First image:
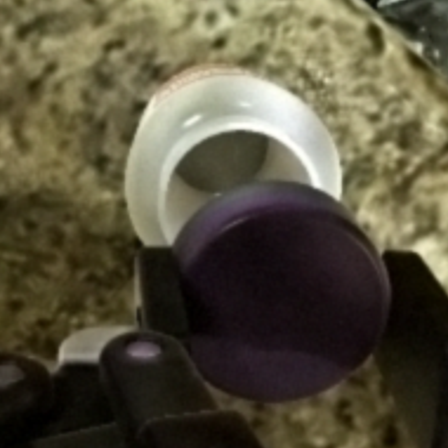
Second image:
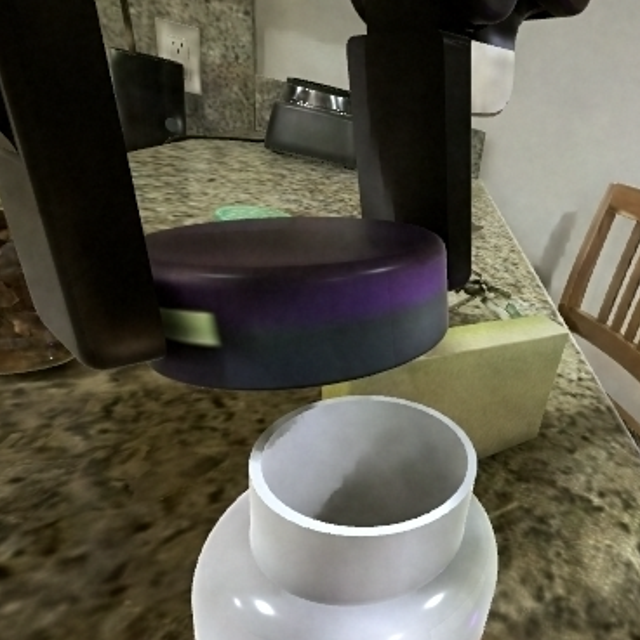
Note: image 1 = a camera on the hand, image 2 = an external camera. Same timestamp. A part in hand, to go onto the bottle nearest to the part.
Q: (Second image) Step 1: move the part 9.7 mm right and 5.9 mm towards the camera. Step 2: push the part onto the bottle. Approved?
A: Not yet. Tilt the part's rear end 10° right and 6° towards the camera, pivoting on its leading end. Then make that move, and push it straight on.
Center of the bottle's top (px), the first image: (239, 204)
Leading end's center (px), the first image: (268, 277)
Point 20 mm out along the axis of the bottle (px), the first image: (247, 224)
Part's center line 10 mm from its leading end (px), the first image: (278, 301)
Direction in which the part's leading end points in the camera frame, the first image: [-0.05, -0.33, 0.94]
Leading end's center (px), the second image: (312, 330)
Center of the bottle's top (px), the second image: (372, 453)
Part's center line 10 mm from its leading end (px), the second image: (302, 263)
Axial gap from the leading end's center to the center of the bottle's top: 18.2 mm
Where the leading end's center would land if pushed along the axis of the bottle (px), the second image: (309, 430)
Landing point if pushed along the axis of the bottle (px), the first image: (259, 253)
